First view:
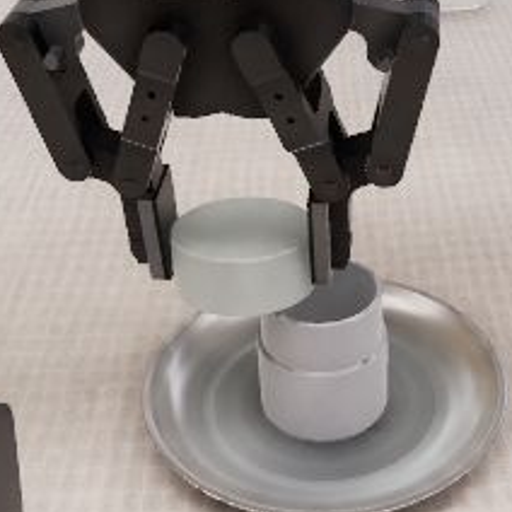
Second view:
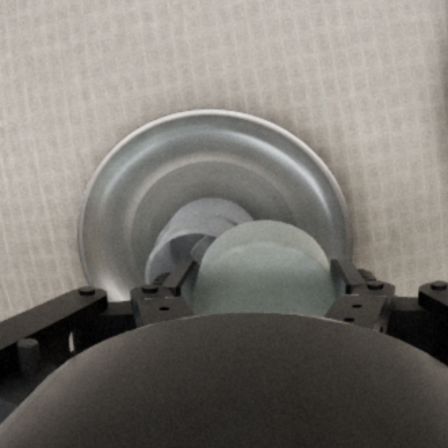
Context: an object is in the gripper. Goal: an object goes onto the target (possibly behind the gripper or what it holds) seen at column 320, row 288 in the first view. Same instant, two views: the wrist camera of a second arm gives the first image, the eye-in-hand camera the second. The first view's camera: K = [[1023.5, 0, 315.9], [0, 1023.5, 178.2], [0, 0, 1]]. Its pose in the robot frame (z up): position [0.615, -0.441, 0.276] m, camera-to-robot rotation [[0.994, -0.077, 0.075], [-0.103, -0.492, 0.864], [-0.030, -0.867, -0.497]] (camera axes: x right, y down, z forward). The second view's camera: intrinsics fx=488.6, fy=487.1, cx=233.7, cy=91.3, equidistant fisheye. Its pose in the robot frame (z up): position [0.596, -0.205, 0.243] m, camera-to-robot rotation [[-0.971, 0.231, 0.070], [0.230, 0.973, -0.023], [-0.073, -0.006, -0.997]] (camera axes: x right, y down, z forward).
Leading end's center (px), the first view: [246, 280]
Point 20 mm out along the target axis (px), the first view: [318, 242]
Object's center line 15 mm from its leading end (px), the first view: [243, 243]
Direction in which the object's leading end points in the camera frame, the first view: [0.02, 0.92, 0.40]
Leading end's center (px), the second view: [264, 279]
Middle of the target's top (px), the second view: [198, 280]
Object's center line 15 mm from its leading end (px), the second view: [264, 298]
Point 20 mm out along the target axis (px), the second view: [190, 300]
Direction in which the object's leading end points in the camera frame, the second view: [0.06, -0.10, 0.99]
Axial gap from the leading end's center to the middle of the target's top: 4 mm
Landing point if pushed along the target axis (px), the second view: [264, 276]
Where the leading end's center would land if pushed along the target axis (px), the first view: [246, 289]

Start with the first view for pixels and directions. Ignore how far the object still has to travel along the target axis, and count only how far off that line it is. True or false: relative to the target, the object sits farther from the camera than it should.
True

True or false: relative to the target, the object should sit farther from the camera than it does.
False

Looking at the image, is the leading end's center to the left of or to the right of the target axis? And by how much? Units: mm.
27 mm left

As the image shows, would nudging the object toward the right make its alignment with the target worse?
No

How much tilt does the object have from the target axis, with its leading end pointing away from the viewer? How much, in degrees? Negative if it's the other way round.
-6.3

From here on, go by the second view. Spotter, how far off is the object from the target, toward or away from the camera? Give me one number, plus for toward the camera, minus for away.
+8 mm

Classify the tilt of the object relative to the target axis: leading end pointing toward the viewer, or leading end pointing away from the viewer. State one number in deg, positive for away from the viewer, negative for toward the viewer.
-6.0

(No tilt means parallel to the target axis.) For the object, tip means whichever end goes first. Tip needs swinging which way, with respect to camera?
Away from the camera.
